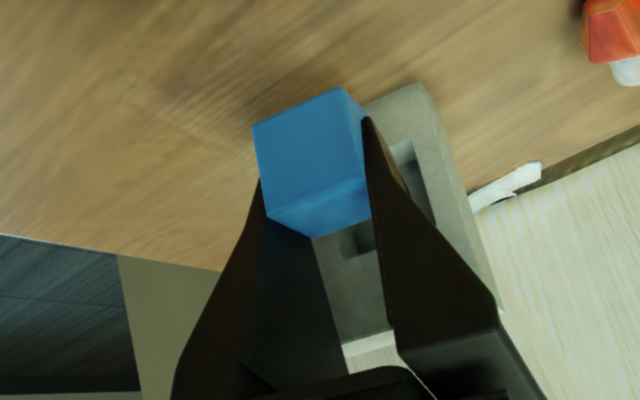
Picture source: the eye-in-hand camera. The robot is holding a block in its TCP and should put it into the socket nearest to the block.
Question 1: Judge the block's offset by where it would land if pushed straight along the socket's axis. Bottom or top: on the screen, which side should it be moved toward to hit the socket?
top

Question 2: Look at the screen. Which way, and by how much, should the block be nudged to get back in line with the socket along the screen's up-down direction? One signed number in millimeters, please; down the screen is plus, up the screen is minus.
-3.5 mm

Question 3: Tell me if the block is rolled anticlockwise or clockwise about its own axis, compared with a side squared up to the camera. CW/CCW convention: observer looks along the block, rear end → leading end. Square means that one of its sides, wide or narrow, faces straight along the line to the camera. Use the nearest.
clockwise

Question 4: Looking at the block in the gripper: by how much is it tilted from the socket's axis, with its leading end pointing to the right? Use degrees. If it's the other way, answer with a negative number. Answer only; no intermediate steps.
-0.6

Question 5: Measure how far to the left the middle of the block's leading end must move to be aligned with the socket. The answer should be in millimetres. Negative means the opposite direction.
0.5

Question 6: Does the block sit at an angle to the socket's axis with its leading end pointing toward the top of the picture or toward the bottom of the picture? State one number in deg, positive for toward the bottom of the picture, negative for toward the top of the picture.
-1.2

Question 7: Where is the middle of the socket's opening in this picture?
(377, 199)

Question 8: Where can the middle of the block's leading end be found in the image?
(345, 181)

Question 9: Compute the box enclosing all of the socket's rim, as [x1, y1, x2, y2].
[323, 137, 437, 261]

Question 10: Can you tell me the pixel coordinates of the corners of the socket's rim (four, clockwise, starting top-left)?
(323, 173), (410, 137), (437, 228), (342, 261)

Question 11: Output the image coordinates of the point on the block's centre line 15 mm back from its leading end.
(324, 165)

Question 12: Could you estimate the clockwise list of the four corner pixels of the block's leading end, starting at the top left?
(295, 156), (376, 122), (400, 209), (312, 241)

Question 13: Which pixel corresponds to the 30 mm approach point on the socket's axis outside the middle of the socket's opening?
(342, 170)

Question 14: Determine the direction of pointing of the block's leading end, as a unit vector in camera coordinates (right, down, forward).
[0.44, 0.28, 0.85]

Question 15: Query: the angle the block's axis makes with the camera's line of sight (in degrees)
30.4

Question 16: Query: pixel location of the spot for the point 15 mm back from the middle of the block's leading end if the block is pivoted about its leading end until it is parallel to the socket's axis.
(324, 164)

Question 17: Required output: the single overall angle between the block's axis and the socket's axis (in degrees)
1.4
